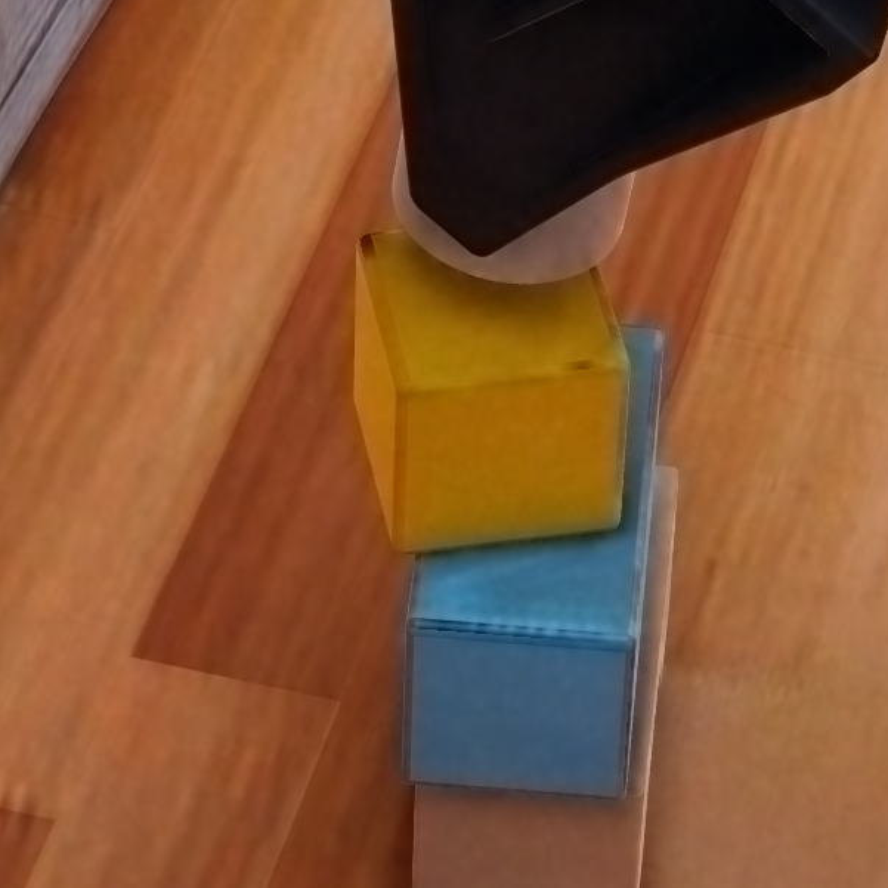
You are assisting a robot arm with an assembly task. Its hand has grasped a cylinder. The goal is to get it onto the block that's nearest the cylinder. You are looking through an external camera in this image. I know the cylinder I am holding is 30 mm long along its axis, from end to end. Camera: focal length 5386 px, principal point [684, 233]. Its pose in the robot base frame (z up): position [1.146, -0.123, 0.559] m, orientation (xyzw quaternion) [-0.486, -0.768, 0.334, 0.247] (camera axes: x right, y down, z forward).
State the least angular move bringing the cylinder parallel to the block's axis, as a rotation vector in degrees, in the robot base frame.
[6, 1, 0]
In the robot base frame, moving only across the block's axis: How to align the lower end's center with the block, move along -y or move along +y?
+y
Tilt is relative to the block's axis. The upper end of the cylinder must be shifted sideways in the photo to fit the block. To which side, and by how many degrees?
Left, 6°
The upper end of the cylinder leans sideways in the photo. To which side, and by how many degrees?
Right, 6°
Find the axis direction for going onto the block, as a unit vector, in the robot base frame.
[0.00, 0.00, -1.00]
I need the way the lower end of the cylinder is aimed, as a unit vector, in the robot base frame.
[0.02, -0.11, -0.99]
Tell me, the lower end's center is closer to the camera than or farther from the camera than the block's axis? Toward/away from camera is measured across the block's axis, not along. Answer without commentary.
Farther
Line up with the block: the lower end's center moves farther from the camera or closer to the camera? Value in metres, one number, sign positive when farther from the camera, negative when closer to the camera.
-0.0057
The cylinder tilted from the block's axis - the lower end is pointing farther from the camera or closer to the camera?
Farther
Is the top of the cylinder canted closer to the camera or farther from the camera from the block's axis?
Closer
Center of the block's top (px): [492, 295]
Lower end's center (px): [507, 206]
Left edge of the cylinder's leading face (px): [391, 192]
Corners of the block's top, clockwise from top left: [355, 229], [582, 205], [632, 362], [398, 389]
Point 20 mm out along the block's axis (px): [497, 172]
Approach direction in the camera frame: [-0.05, 0.75, 0.65]
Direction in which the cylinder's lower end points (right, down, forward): [-0.17, 0.73, 0.67]
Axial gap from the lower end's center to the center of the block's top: 0.0097 m
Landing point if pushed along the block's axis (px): [505, 265]
